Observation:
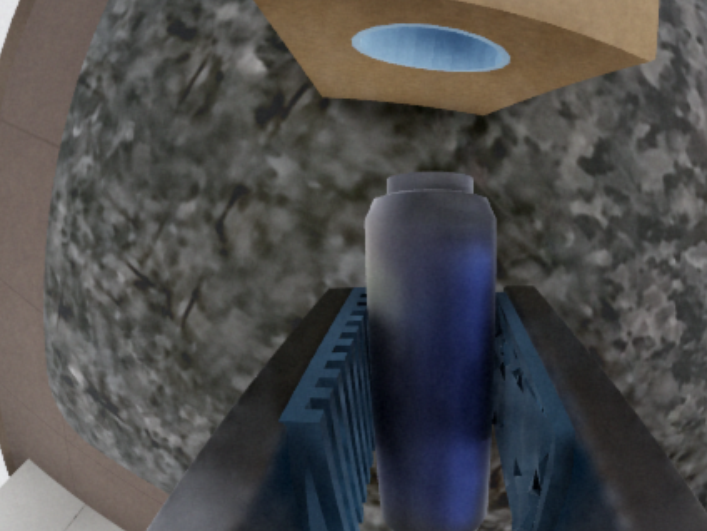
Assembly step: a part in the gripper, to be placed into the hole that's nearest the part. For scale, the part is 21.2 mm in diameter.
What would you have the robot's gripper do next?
Swing the part's back end 7 deg left and 10 deg away from the camera, pivoting on its leading end. Move the part 3 mm left. Then guide it straight in.

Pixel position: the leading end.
[430, 179]

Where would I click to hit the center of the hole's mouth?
[430, 51]

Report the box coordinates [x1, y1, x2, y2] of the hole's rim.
[359, 27, 501, 69]

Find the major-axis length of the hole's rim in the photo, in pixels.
142 px

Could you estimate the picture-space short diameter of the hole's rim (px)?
40 px

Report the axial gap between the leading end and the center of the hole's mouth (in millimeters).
22 mm

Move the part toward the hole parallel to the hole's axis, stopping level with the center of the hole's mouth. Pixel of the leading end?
[447, 53]
